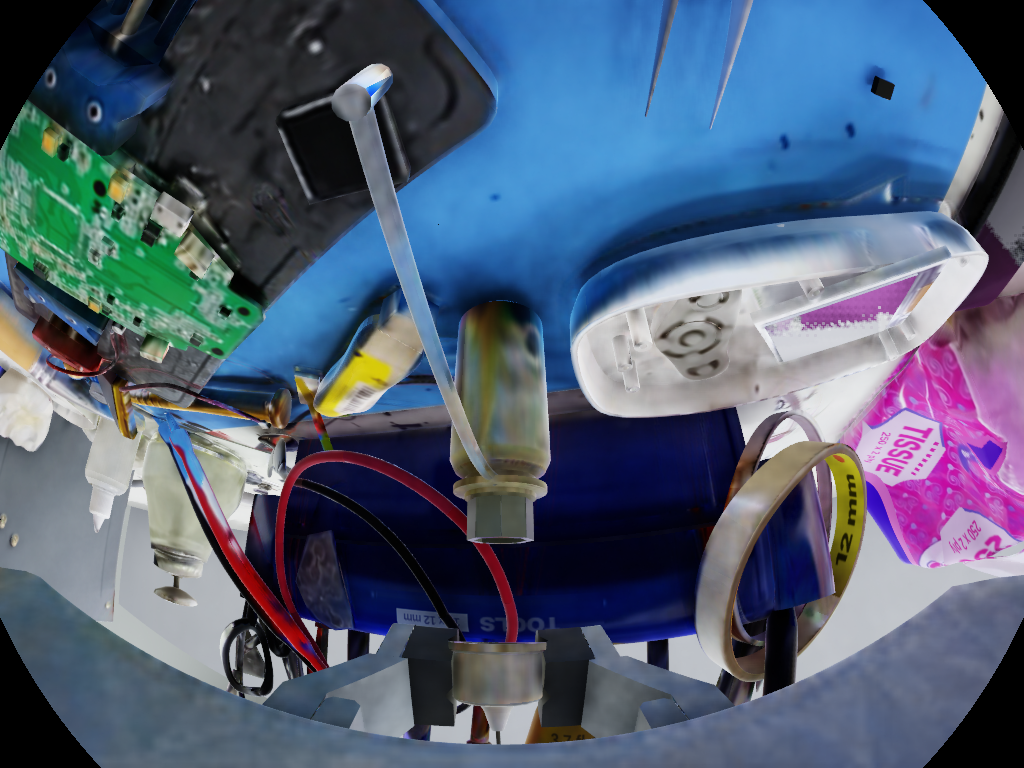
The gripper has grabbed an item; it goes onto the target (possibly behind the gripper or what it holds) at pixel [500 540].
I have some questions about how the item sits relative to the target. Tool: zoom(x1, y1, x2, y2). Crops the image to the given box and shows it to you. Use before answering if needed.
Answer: zoom(330, 448, 650, 768)
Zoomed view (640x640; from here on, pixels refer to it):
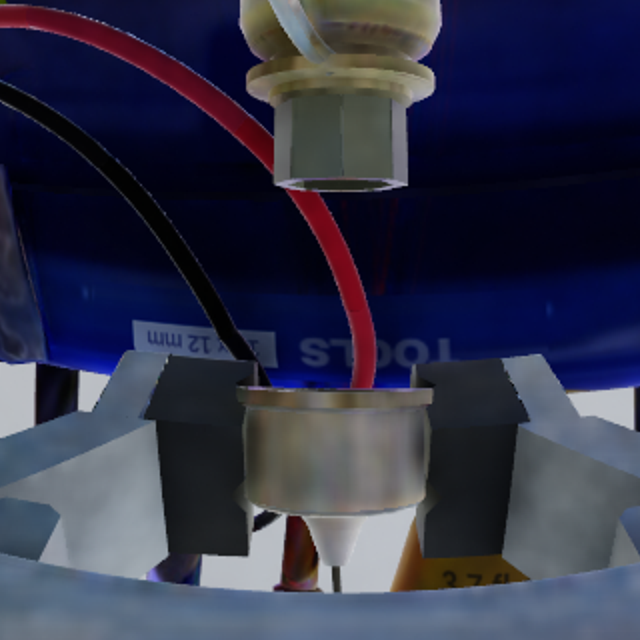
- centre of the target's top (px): (340, 185)
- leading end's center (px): (334, 390)
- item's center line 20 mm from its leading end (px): (335, 570)
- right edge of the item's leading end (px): (432, 388)
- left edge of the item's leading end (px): (237, 386)
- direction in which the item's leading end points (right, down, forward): [-0.01, -0.80, 0.60]
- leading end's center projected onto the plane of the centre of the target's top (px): (333, 187)

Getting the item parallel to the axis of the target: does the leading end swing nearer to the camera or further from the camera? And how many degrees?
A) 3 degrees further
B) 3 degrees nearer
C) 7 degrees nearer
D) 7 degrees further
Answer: C

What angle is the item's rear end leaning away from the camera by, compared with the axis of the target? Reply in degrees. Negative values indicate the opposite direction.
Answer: -7

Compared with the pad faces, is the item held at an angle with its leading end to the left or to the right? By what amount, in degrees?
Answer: 0 degrees

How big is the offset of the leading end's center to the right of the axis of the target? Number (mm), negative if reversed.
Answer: -0.8

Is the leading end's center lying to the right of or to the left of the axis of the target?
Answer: left
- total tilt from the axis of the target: 7 degrees
